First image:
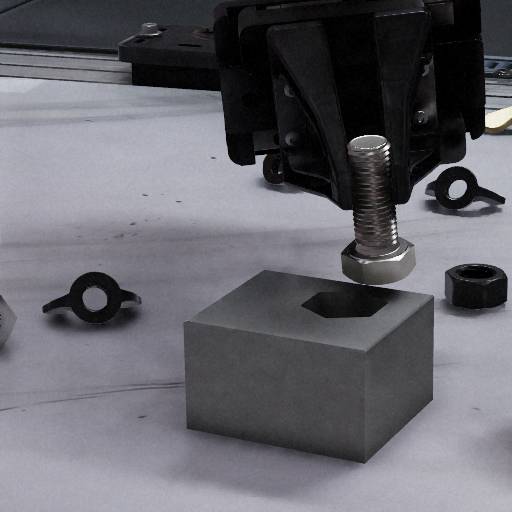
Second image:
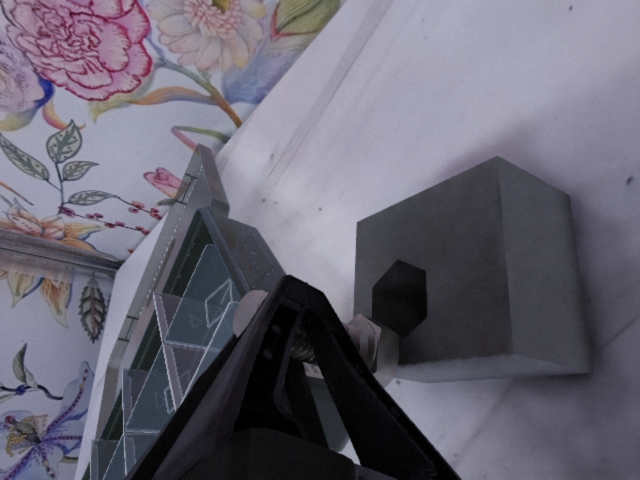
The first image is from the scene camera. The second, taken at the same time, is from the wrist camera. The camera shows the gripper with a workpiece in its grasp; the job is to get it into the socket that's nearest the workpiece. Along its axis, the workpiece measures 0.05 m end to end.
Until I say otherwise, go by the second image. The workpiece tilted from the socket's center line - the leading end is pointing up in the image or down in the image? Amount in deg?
down, 7°
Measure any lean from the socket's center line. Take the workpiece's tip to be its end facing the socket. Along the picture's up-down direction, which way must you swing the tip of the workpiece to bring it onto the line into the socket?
Upward
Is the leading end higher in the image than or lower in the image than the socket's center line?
lower
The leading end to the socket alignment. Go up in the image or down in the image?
up
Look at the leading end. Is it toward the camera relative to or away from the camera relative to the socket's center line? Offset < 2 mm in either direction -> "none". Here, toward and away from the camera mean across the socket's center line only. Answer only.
none
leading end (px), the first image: (379, 272)
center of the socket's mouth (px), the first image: (344, 304)
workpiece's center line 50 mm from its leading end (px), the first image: (368, 142)
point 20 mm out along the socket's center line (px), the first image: (344, 250)
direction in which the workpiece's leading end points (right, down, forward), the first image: [0.11, 0.91, 0.41]
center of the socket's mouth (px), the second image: (397, 300)
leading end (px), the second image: (374, 360)
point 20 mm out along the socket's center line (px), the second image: (352, 288)
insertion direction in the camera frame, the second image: [0.82, 0.26, 0.52]
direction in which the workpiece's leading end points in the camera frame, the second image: [0.78, 0.38, 0.49]
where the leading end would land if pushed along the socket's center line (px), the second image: (388, 362)
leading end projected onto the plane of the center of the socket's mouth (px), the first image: (379, 288)
